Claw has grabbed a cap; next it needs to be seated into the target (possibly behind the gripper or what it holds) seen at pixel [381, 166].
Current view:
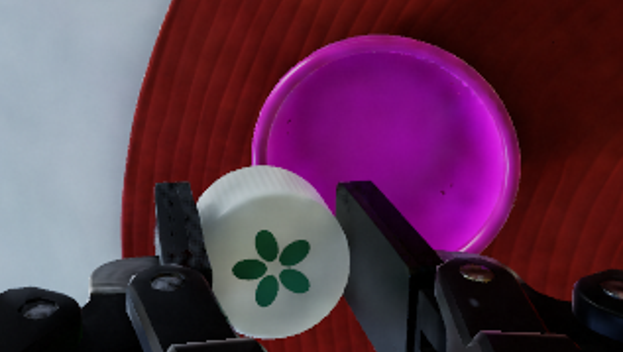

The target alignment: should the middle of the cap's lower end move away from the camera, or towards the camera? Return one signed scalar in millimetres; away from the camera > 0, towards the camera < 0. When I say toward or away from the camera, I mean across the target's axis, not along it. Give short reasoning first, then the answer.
Leading end at (258, 233), target at (381, 166)
Gap along the axis ≈ 26.0 mm
Pushed straight in, it lands at (267, 187)
Its miss has a component of 28.3 px away from the camera
Scale that way ≈ 4.11 px/mm
Offset = 28.3 / 4.11 = 6.9 mm
Answer: -6.9
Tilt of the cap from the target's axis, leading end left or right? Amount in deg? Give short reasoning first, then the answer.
Leading end at (258, 233)
10 mm back along its center line: (268, 254)
If it were straight, that would be at (253, 255)
The difference has a component of 14.0 px right
At about 5.2 px/mm, that's 14.0 / 5.2 = 2.7 mm
Its back end leans asin(2.7 / 10) = 16° that way, so its leading end points left
Answer: Left, 16°
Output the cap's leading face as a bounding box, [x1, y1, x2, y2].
[187, 164, 328, 301]
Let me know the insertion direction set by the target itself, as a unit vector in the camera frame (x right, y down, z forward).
[0.20, -0.17, 0.96]
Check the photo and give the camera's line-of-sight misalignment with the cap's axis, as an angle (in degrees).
25°
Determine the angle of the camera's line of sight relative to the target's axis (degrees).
20°
